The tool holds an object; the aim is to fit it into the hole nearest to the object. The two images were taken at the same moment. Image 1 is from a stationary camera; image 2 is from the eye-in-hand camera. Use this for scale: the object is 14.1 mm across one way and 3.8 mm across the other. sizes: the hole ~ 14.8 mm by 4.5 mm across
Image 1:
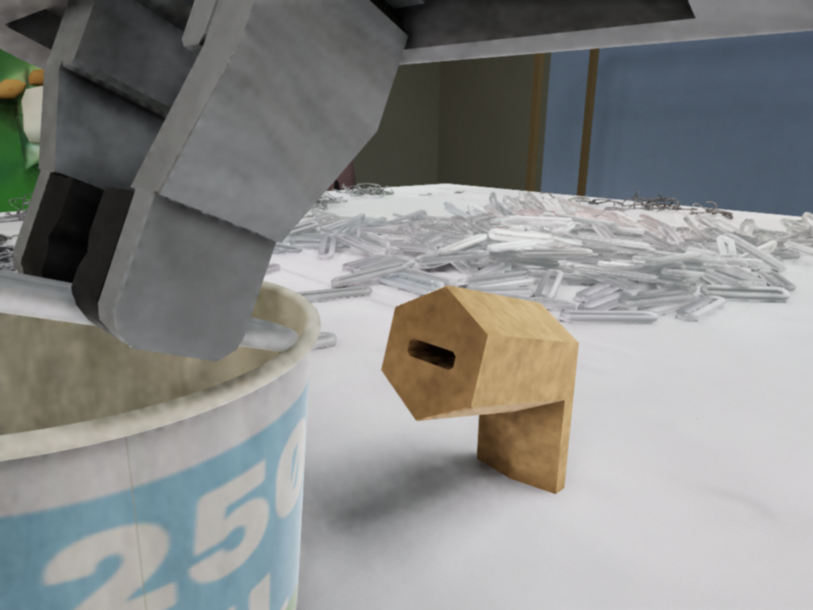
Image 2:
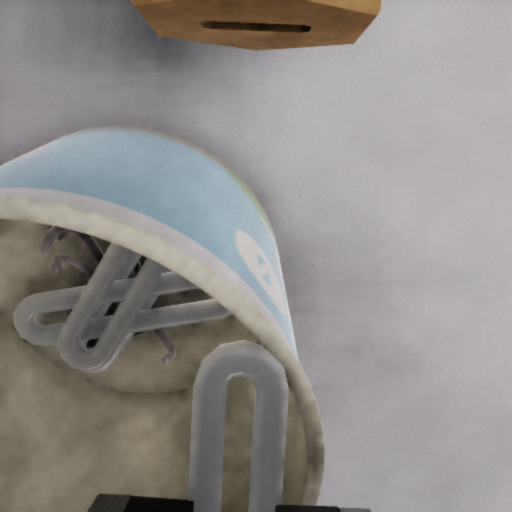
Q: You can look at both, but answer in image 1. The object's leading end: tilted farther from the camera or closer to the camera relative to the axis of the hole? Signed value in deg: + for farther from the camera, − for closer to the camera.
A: 0
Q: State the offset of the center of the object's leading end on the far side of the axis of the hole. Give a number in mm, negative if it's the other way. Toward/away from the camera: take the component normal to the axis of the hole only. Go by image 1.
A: 0
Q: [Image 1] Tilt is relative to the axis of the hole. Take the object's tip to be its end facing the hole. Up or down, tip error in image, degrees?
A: Down 5°
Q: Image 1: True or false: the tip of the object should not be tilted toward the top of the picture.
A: False
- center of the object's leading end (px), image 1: [289, 337]
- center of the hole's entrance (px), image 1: [430, 353]
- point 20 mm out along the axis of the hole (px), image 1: [375, 351]
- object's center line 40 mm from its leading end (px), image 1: [62, 300]
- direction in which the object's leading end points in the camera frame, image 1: [0.64, 0.17, 0.75]
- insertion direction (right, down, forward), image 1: [0.64, 0.09, 0.76]
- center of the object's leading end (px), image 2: [243, 341]
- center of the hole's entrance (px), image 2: [256, 27]
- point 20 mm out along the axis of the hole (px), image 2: [250, 175]
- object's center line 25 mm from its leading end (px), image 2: [234, 502]
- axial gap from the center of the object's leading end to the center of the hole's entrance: 44 mm
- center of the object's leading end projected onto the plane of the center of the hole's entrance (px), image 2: [255, 23]
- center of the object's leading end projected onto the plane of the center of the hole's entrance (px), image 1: [432, 345]
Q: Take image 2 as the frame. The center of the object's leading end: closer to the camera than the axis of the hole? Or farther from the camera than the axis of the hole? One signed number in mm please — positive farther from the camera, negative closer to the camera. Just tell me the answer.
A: -2
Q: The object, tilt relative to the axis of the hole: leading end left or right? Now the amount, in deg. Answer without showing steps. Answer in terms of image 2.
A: right, 1 deg
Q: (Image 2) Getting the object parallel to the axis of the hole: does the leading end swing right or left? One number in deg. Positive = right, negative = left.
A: -1
